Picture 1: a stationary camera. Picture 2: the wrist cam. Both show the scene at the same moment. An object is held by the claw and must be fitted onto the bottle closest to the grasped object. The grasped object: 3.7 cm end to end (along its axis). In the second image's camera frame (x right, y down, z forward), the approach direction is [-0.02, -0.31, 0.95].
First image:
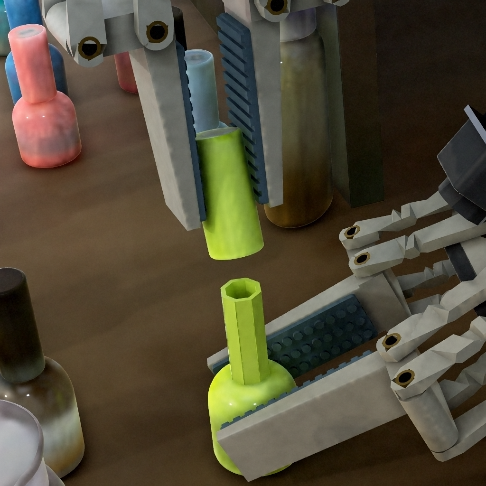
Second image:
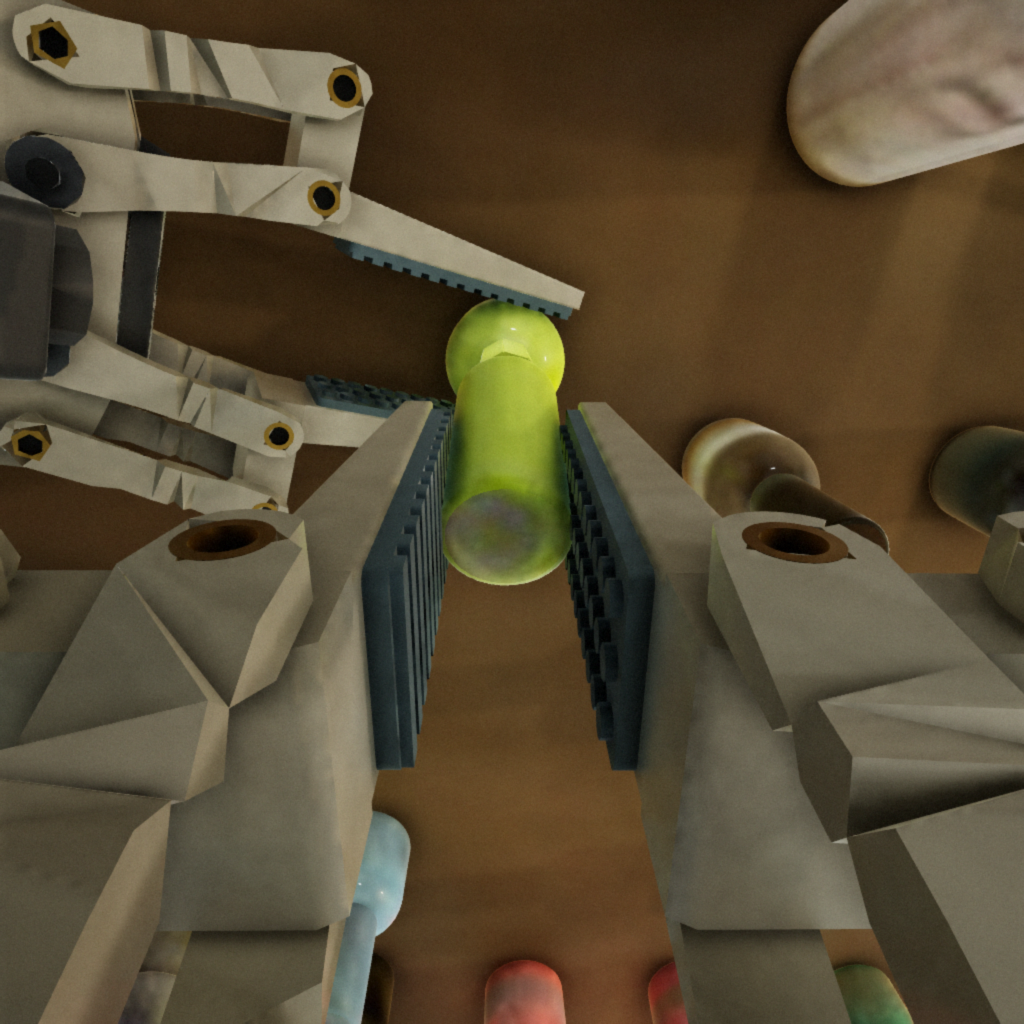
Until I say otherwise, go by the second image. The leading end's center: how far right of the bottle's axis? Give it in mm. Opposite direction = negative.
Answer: 0
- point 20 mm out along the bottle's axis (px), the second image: [509, 403]
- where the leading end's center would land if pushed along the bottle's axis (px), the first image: [241, 288]
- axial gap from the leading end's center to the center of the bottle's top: 14 mm
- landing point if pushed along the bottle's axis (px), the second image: [505, 389]
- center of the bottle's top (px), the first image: [240, 289]

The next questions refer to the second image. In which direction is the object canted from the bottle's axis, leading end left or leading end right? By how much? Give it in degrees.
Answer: right, 1.2°
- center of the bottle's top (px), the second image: [507, 386]

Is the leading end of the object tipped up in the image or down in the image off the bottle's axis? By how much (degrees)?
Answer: up, 19.2°

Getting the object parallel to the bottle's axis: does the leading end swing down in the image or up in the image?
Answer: down
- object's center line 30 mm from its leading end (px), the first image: [217, 155]
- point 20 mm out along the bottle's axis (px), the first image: [234, 234]
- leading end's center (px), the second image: [506, 400]
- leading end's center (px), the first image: [237, 251]

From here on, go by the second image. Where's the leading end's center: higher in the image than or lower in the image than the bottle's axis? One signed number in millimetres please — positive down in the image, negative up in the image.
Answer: 1

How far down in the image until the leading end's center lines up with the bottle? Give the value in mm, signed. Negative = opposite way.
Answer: -1
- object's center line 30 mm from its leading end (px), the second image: [505, 506]
